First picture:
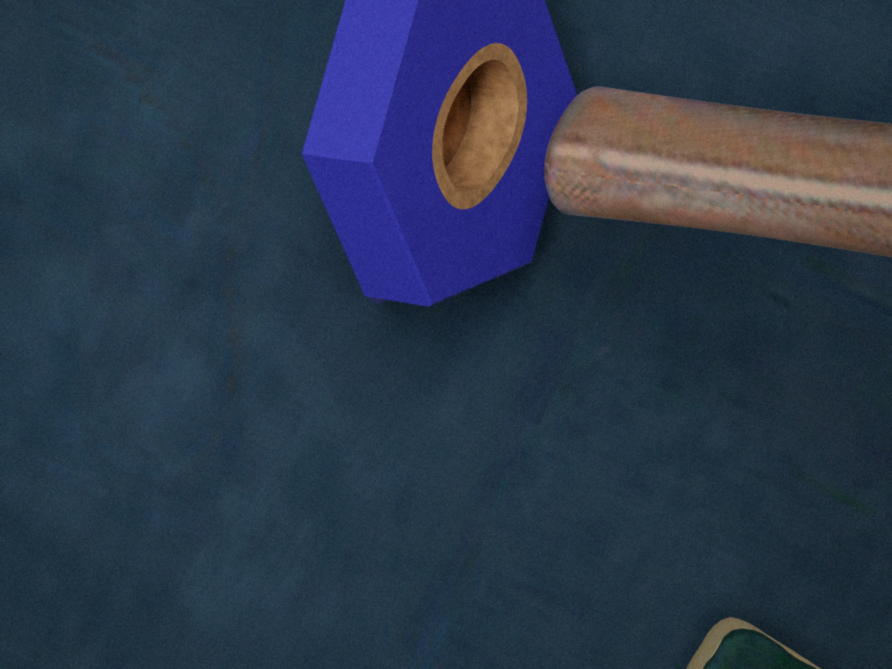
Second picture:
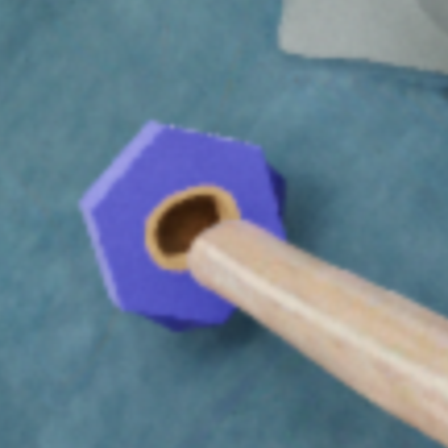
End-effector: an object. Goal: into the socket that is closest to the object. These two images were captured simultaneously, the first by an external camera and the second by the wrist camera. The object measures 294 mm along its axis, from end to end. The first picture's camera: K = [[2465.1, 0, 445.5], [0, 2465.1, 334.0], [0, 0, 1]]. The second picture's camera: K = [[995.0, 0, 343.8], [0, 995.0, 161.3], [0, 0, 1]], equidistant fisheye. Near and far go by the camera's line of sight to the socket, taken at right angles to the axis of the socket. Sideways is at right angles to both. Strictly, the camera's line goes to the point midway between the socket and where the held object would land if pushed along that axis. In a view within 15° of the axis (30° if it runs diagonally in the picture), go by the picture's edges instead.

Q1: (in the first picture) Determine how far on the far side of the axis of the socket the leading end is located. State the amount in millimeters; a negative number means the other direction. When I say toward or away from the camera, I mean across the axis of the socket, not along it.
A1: 5.8
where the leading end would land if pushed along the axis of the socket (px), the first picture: (494, 139)
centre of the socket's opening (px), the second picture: (193, 228)
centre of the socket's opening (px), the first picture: (480, 126)
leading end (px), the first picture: (575, 149)
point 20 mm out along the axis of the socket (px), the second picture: (214, 240)
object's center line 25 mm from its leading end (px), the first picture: (687, 164)

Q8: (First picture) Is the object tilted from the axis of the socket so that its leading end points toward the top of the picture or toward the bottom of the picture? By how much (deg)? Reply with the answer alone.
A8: up, 1°
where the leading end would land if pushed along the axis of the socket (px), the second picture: (204, 241)
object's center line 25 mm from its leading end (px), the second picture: (253, 270)
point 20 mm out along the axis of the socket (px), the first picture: (567, 136)
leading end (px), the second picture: (224, 252)

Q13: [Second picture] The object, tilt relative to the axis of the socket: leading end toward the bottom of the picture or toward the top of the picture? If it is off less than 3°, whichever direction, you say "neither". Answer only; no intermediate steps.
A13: neither
